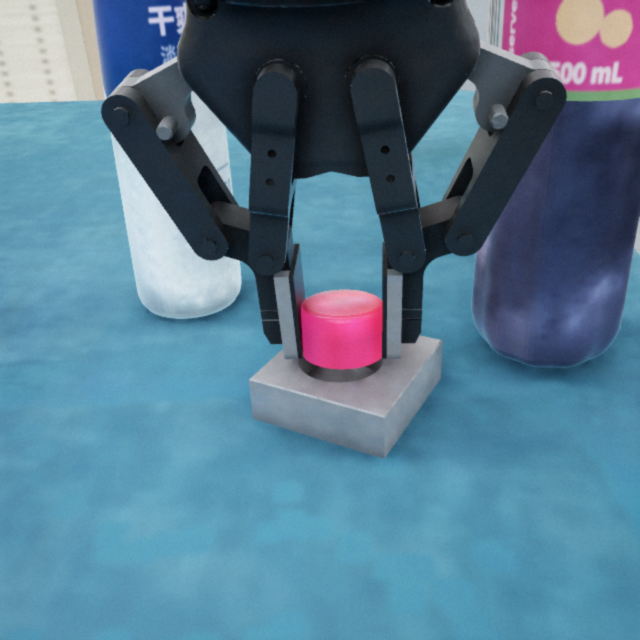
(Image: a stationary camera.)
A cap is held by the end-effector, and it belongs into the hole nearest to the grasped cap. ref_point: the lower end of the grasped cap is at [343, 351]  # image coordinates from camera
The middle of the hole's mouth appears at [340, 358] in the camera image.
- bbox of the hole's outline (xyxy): [297, 337, 383, 382]
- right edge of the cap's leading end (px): [384, 350]
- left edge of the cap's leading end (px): [302, 352]
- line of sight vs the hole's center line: 58°
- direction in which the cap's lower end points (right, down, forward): [0.03, 0.93, 0.38]
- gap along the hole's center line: 4.5 mm
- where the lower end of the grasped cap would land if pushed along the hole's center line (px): [343, 361]

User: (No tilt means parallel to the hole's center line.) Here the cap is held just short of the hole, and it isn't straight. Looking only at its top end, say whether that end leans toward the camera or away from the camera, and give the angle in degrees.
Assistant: Away from the camera, 6°

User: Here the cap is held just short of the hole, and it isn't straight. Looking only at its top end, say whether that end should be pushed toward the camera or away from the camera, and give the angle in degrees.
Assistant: Toward the camera, 6°

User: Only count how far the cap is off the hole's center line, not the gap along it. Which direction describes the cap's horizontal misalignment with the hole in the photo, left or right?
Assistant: Right

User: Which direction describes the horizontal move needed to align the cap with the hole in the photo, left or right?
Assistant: Left

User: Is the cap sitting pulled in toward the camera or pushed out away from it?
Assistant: Pulled in toward the camera, 2.2 mm.

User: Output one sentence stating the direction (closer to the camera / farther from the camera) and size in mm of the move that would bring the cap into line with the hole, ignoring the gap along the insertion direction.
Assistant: Move it 2.2 mm farther from the camera.
